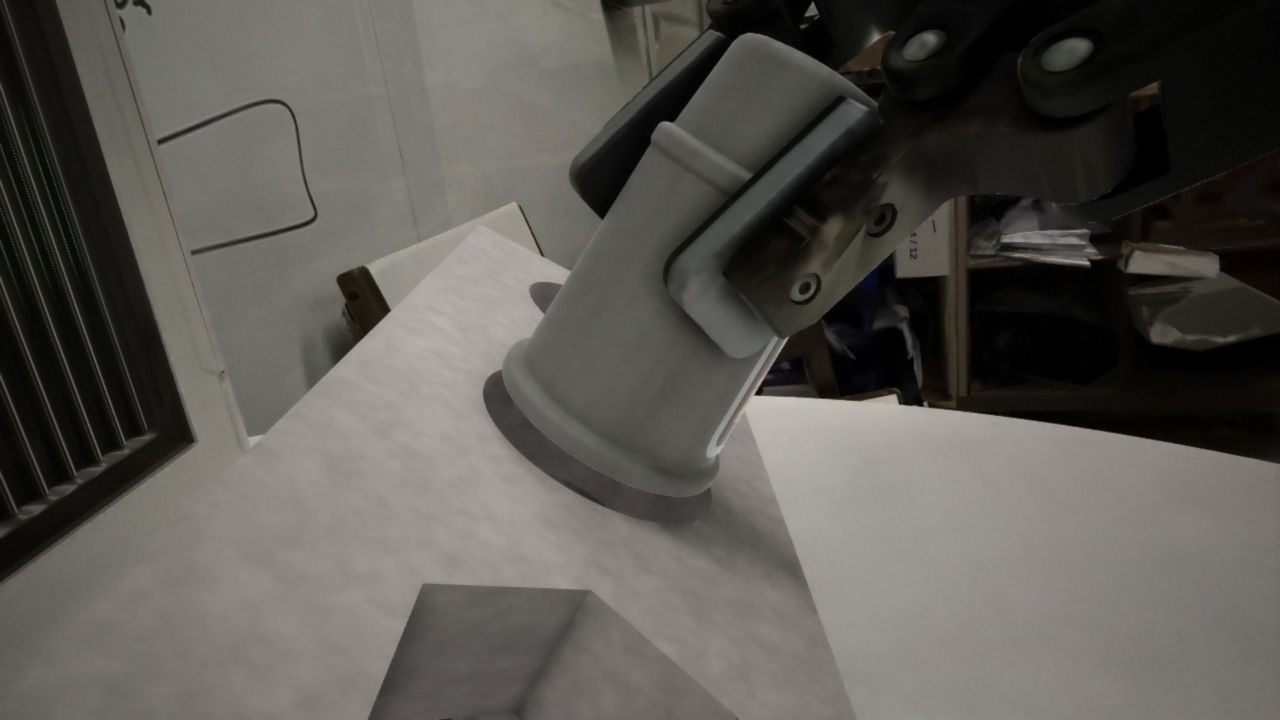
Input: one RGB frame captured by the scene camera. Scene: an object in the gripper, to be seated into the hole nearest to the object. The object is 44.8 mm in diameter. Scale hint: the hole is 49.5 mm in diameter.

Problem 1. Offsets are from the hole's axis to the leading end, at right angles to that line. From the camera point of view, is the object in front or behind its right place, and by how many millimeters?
In front, 3.8 mm
